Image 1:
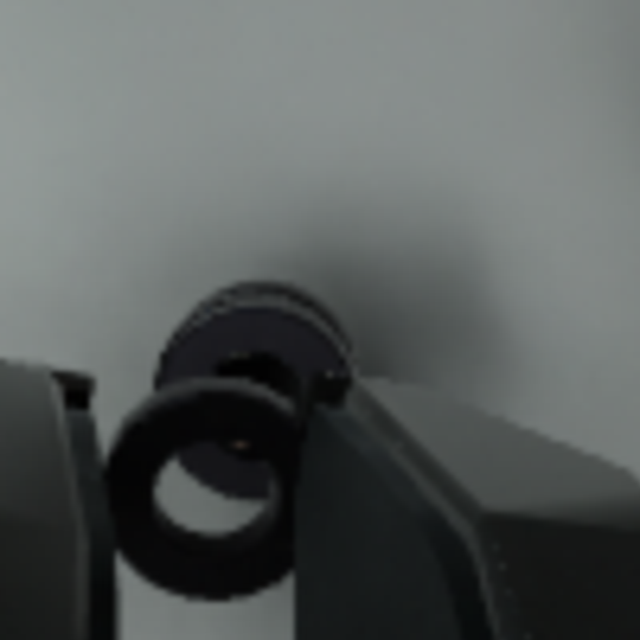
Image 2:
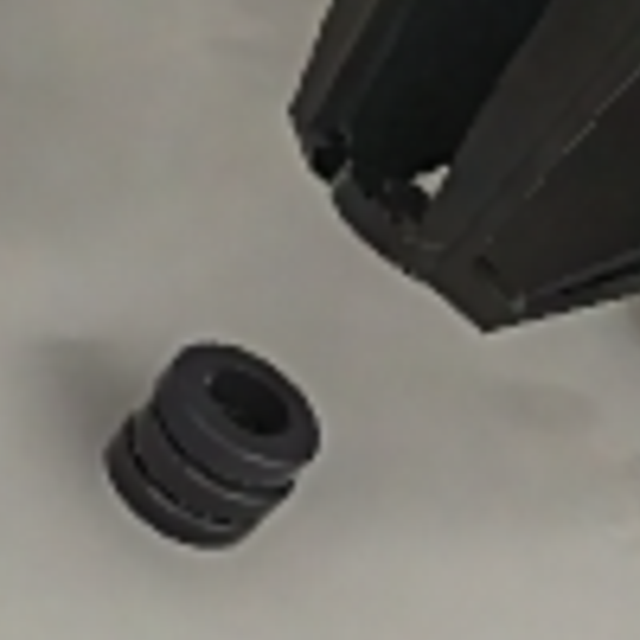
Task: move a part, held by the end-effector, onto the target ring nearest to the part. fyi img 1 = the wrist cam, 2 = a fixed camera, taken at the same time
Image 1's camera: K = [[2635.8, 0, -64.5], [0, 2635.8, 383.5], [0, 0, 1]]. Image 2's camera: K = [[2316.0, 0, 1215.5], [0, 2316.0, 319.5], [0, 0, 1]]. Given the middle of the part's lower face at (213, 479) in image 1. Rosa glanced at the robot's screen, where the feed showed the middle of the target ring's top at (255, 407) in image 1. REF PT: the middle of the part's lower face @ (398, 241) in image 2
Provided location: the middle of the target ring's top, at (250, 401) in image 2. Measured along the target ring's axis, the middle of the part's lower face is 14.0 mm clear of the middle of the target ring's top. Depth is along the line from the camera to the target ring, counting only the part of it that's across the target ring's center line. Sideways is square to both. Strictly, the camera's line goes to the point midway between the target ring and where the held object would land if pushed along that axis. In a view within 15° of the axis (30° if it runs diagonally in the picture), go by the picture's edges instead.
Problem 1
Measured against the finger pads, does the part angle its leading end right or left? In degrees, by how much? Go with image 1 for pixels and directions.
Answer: Hard to tell from this view: probably between 14° left and 15° right. I'd look again from closer, or from another side.
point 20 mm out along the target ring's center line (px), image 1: (201, 525)
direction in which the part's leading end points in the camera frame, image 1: [0.05, -0.35, 0.94]
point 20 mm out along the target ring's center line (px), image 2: (467, 167)
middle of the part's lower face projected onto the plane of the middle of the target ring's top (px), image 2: (248, 403)
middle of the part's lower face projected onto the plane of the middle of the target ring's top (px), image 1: (250, 401)
